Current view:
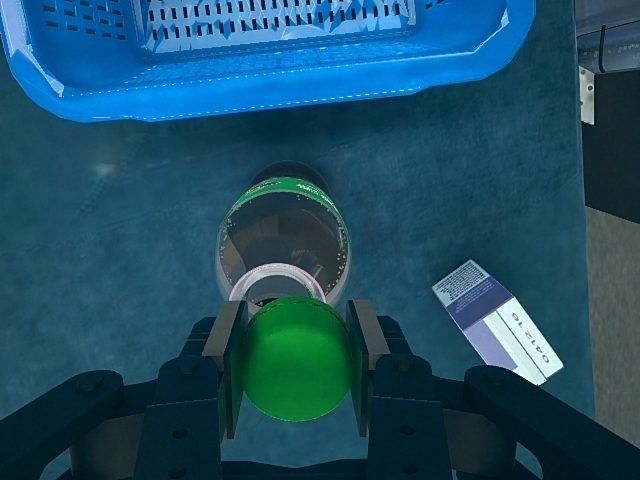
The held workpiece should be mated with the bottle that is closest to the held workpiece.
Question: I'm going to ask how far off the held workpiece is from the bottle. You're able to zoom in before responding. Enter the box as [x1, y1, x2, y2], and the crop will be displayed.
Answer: [180, 230, 400, 450]
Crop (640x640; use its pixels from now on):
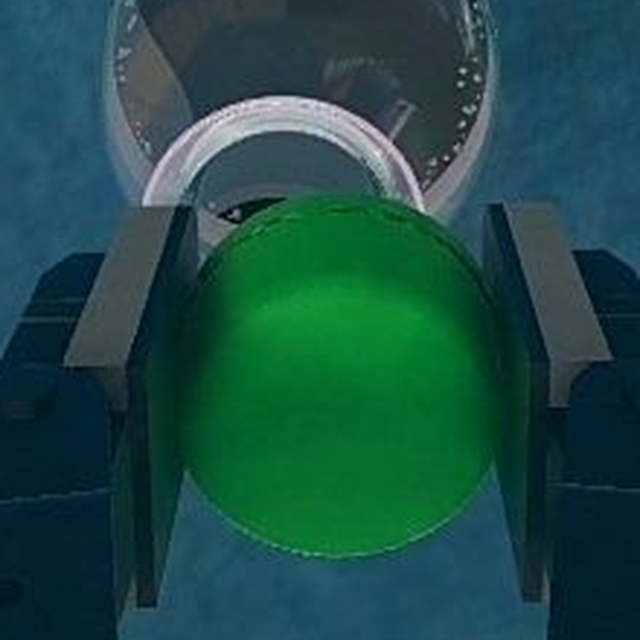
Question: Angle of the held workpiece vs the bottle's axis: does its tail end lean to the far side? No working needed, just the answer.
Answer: yes
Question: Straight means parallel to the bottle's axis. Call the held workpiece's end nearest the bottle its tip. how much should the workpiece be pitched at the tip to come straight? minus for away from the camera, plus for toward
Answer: -6°
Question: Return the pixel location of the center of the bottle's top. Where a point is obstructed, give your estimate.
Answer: (277, 294)
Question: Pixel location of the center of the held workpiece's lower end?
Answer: (339, 329)
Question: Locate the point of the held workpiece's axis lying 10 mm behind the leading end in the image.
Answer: (340, 386)
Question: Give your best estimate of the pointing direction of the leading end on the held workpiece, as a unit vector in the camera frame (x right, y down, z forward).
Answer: [-0.05, -0.34, 0.94]
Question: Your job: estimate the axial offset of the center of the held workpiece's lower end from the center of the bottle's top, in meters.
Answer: 0.0085
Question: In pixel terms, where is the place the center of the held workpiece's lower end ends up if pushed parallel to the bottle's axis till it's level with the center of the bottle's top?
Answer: (340, 294)
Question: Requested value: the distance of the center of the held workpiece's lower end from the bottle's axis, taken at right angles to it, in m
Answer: 0.0066
